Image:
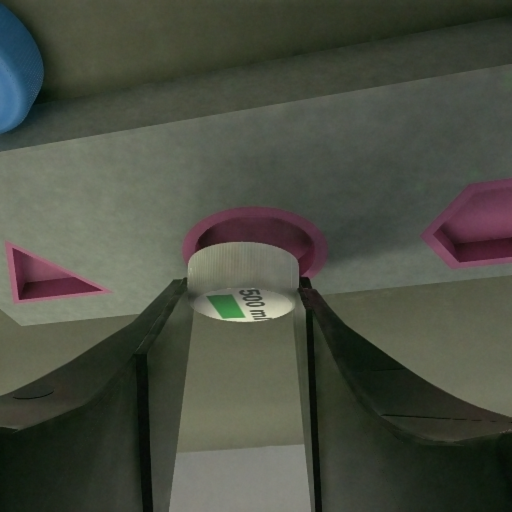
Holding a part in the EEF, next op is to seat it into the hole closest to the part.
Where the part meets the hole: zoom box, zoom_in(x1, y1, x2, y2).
zoom_in(120, 150, 350, 380)
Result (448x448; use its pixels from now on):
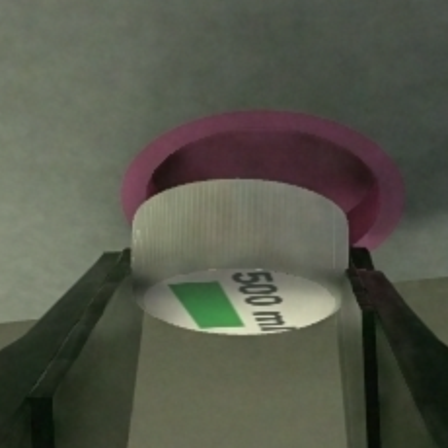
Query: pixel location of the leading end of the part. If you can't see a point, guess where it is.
[240, 228]
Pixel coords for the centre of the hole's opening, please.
[263, 206]
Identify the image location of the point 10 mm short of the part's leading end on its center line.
[239, 289]
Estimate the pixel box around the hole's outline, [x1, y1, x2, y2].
[145, 128, 380, 269]
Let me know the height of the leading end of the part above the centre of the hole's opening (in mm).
6.1 mm
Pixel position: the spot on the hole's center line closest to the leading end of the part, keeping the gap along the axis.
[263, 237]
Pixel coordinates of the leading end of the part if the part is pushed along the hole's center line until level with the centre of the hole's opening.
[241, 196]
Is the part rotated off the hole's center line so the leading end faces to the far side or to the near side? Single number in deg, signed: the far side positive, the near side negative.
-10.9
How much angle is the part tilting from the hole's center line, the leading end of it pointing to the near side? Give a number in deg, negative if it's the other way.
10.9
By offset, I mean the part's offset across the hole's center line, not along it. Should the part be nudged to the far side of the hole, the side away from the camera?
Yes
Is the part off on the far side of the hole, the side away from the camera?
No
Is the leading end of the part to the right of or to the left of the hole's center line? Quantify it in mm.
left, 3.4 mm
